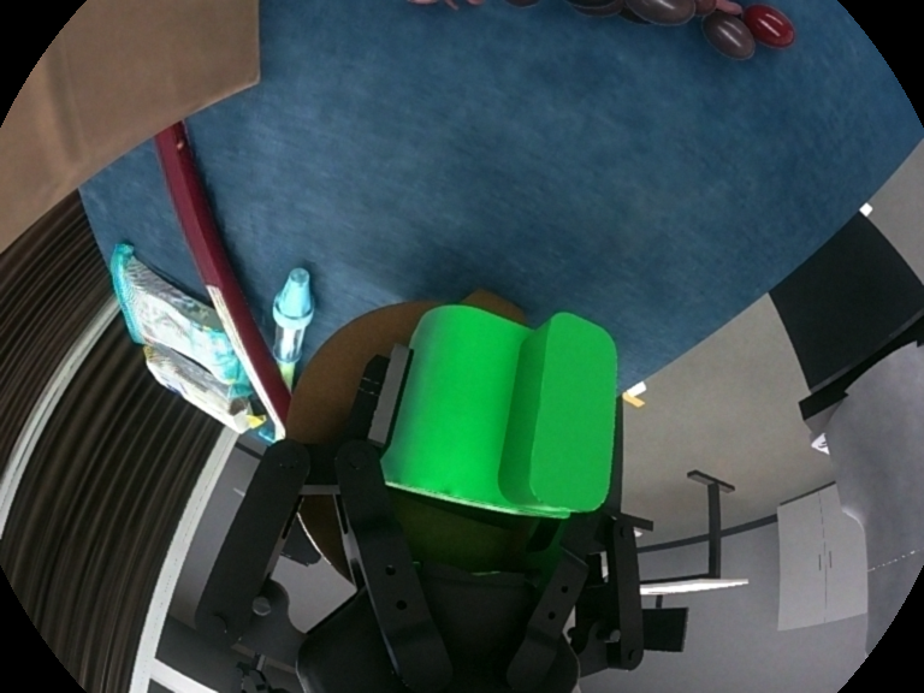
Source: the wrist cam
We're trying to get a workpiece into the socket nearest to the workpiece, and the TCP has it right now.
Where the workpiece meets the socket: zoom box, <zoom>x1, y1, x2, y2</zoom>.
<zoom>290, 190, 660, 560</zoom>
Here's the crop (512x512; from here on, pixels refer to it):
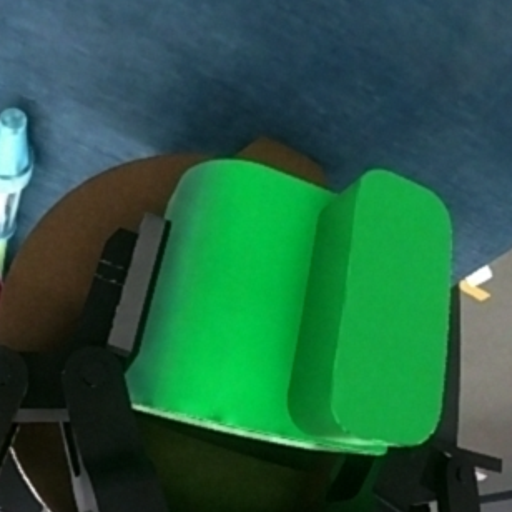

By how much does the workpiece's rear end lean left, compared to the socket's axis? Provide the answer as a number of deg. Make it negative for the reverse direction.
4.6

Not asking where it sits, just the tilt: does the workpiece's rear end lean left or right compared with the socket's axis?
Left

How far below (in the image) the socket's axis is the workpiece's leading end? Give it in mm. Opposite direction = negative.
-4.5

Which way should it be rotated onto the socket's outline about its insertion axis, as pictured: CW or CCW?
CW

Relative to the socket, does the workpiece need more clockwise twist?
Yes.

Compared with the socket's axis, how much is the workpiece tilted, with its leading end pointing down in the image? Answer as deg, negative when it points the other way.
-9.5
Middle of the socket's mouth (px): (245, 351)
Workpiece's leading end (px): (240, 327)
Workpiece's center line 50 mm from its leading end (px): (322, 285)
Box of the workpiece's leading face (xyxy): [109, 202, 343, 449]
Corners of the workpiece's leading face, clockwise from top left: (168, 202), (343, 264), (313, 449), (109, 401)
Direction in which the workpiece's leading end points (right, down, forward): [-0.33, 0.37, 0.87]
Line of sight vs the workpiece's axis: 21.8 deg
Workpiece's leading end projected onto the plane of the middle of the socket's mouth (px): (230, 335)
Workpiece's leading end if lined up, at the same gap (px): (256, 344)
